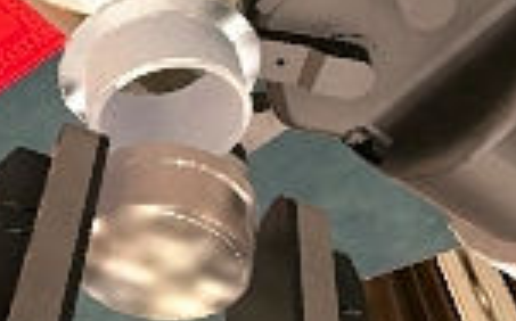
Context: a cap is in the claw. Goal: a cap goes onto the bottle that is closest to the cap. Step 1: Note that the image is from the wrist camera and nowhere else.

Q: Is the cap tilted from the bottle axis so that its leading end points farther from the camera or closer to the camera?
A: Farther

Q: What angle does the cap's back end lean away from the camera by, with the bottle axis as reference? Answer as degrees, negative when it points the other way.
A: -3.8

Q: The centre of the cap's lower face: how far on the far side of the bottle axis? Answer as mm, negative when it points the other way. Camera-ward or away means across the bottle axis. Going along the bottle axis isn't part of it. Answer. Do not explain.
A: 12.6

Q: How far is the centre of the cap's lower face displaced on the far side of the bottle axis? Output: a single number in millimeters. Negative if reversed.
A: 12.6

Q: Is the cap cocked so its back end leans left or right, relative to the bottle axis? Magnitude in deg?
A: Left, 12.6 degrees
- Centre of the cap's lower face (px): (166, 205)
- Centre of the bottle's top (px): (171, 122)
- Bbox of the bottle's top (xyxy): [88, 59, 253, 177]
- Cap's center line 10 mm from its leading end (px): (160, 257)
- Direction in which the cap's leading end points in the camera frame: [0.09, -0.67, 0.74]
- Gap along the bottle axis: 5.4 mm
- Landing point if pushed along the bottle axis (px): (162, 179)
